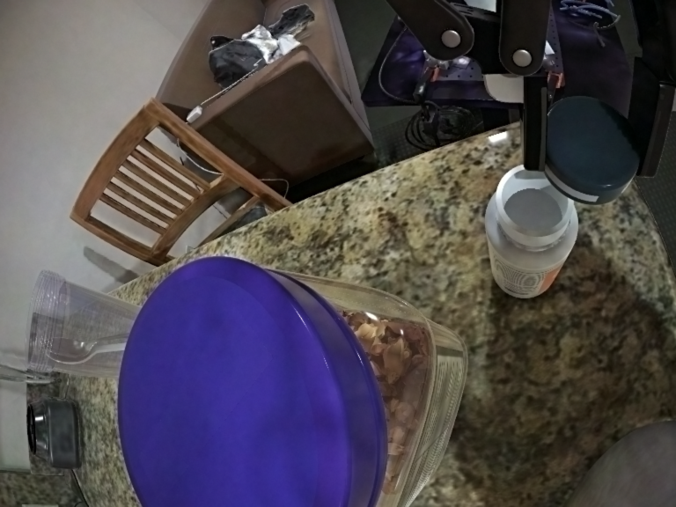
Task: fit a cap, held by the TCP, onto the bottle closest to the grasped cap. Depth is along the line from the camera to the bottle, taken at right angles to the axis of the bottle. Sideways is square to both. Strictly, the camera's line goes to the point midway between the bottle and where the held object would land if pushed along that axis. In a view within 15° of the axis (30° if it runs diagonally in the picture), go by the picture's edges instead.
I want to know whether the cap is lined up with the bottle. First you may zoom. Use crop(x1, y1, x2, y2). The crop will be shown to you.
crop(420, 60, 670, 310)
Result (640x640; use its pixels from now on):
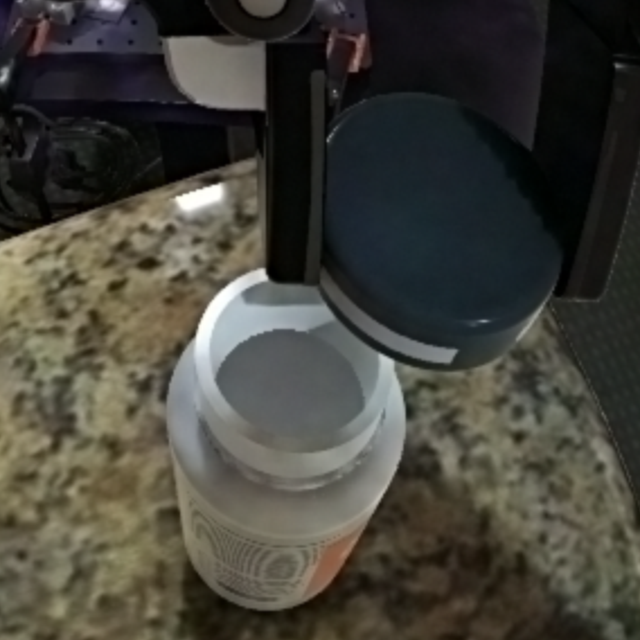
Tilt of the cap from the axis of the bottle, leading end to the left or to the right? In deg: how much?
2° left
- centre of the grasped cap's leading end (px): (423, 250)
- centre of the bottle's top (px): (294, 353)
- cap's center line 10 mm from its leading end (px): (436, 212)
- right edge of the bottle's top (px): (392, 384)
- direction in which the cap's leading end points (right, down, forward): [0.47, 0.25, 0.85]
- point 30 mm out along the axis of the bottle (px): (304, 253)
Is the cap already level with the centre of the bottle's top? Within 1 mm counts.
no
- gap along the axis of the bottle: 2.5 cm
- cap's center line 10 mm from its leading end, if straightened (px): (433, 208)
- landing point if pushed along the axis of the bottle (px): (398, 334)
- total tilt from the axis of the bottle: 4°
